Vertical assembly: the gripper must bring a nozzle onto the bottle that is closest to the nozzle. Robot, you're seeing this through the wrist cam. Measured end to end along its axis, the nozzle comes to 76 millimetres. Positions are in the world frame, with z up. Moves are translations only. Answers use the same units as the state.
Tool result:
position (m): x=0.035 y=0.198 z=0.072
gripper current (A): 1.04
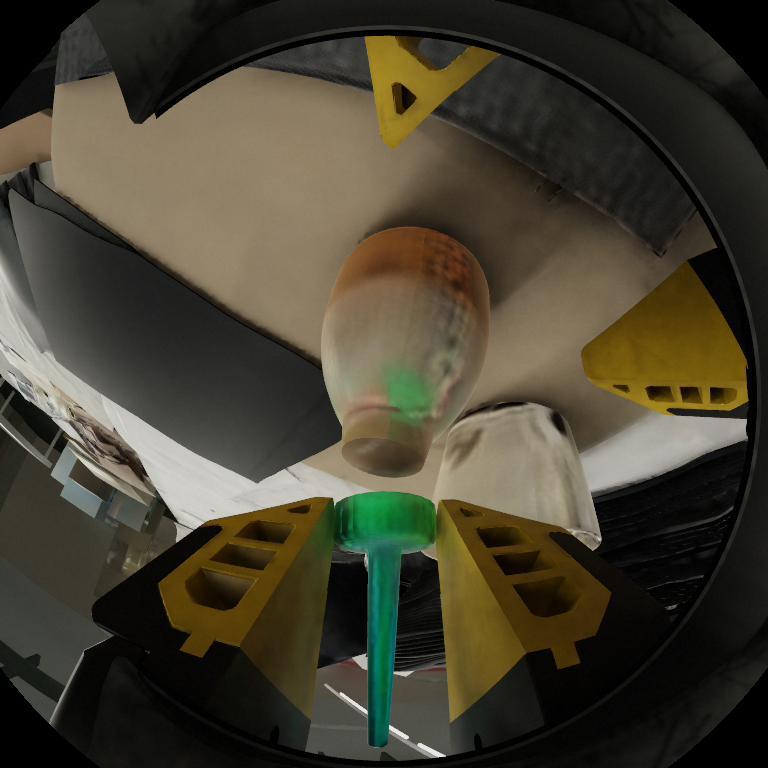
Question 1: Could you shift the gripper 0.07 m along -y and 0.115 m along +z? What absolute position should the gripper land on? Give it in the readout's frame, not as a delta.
x=0.035 y=0.128 z=0.187

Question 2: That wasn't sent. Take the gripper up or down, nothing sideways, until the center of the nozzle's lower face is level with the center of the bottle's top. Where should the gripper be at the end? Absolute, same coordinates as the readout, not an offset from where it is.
x=0.035 y=0.198 z=0.063
